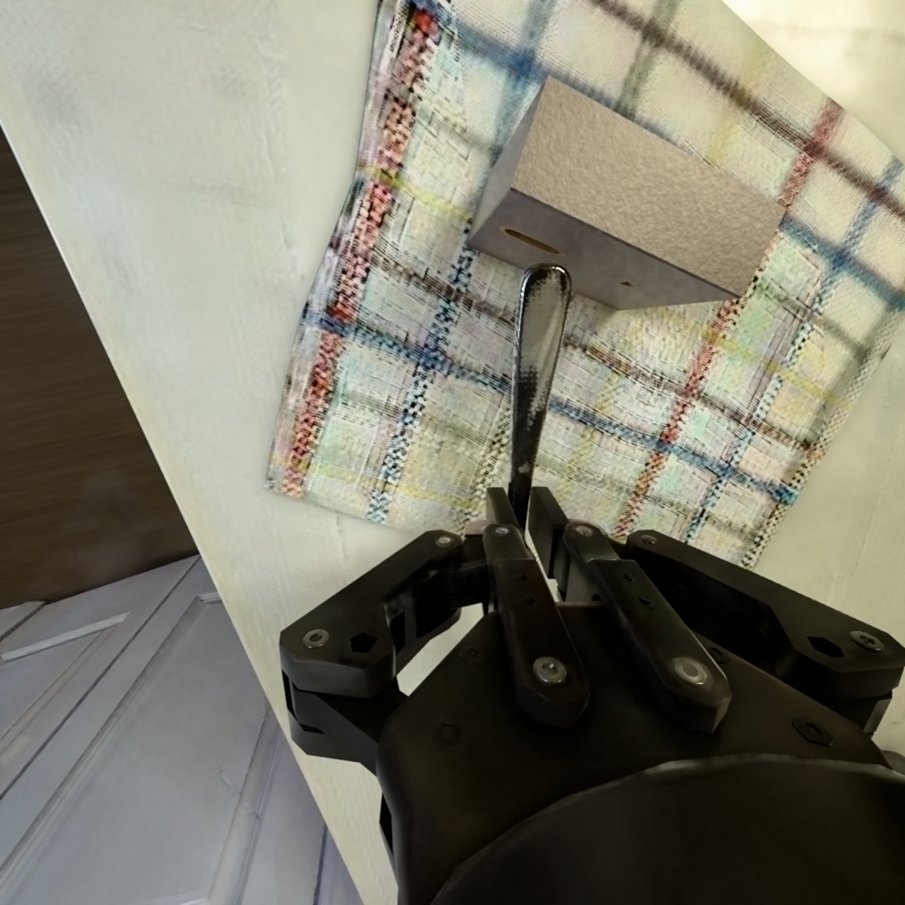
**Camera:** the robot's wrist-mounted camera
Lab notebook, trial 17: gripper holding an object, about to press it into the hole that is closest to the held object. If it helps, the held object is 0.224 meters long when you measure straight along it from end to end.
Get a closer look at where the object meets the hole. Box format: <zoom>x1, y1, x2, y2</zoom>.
<zoom>360, 170, 700, 510</zoom>
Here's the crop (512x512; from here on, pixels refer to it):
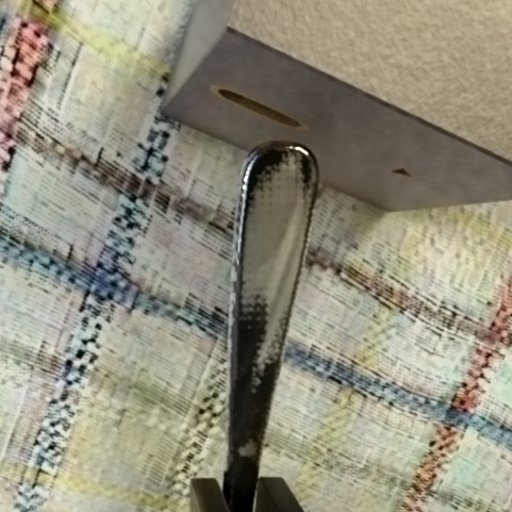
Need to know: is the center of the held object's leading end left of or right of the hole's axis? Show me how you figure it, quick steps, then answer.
Leading end at (284, 140), hole at (259, 108)
Gap along the axis ≈ 4.0 mm
Pushed straight in, it lands at (291, 122)
Its miss has a component of 34.6 px right
Scale that way ≈ 4.44 px/mm
Offset = 34.6 / 4.44 = 7.8 mm
Answer: right
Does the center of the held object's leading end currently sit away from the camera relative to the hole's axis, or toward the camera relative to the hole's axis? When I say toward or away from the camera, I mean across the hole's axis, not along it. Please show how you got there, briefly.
Leading end at (284, 140), hole at (259, 108)
Gap along the axis ≈ 4.0 mm
Pushed straight in, it lands at (291, 122)
Its miss has a component of 2.1 px away from the camera
Scale that way ≈ 1.46 px/mm
Offset = 2.1 / 1.46 = 1.4 mm
Answer: away
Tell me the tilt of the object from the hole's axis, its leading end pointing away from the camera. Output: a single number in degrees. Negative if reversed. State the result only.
-9
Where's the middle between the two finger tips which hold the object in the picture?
(235, 506)
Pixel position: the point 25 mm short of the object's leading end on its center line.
(269, 254)
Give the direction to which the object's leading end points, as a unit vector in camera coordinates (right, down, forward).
[0.06, -0.93, -0.37]
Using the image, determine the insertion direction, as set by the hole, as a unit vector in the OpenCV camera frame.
[0.33, -0.92, -0.24]
